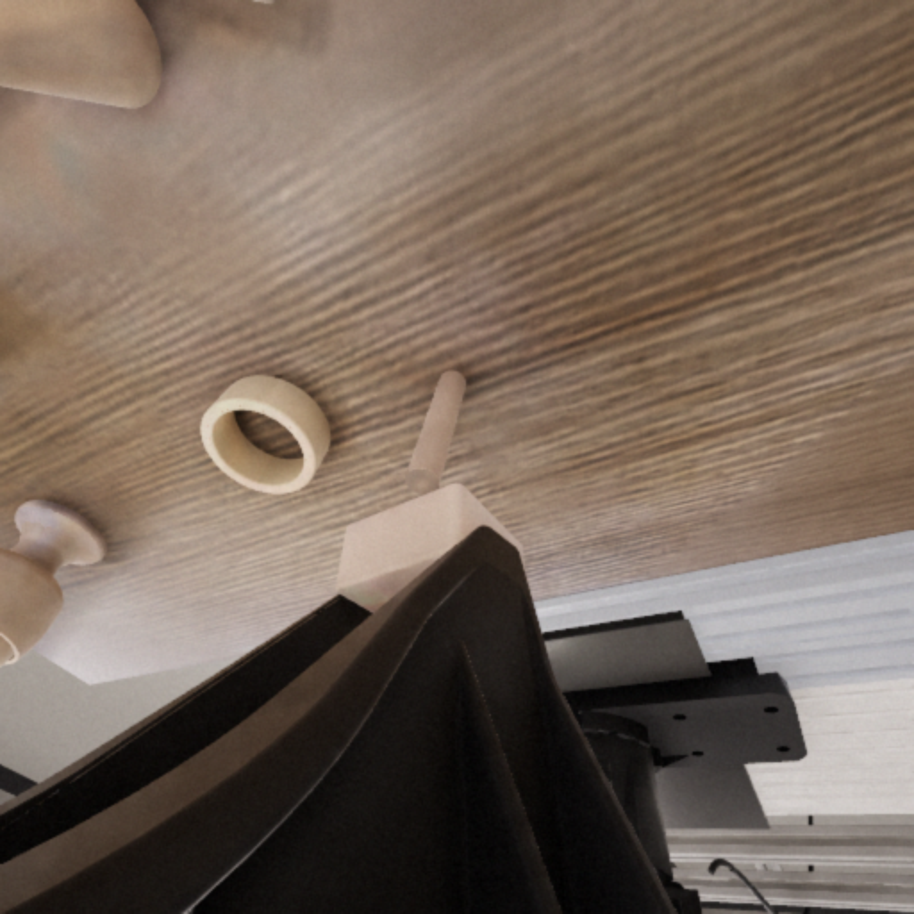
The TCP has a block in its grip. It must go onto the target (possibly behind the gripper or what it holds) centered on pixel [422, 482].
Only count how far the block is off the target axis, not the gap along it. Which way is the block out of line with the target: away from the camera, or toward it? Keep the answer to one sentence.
It is out of line away from the camera.

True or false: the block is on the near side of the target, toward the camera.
False

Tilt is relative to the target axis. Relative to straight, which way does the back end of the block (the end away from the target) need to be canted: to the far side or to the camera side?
Camera side

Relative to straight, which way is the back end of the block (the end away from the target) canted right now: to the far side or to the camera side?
Far side

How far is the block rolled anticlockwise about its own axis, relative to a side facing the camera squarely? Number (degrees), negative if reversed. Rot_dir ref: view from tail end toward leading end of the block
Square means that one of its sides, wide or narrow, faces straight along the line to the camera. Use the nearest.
+35

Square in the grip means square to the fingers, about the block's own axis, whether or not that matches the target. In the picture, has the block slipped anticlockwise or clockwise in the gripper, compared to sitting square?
clockwise

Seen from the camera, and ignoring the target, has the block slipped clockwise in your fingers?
Yes

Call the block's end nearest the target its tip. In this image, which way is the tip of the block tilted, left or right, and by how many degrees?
Left, 10 degrees

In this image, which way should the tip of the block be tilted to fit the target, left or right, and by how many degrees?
Right, 10 degrees

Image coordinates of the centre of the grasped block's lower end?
(436, 536)

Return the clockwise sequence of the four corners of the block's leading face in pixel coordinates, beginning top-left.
(343, 526), (459, 480), (525, 547), (419, 580)

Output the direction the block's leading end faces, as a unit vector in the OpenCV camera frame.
[0.01, -0.74, 0.67]

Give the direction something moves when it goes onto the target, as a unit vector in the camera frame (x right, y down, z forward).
[0.15, -0.61, 0.78]

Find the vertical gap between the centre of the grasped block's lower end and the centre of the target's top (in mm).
14.3 mm

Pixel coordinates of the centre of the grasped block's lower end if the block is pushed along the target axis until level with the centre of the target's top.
(446, 494)

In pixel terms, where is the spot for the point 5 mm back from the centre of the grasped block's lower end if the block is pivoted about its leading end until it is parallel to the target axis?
(432, 553)
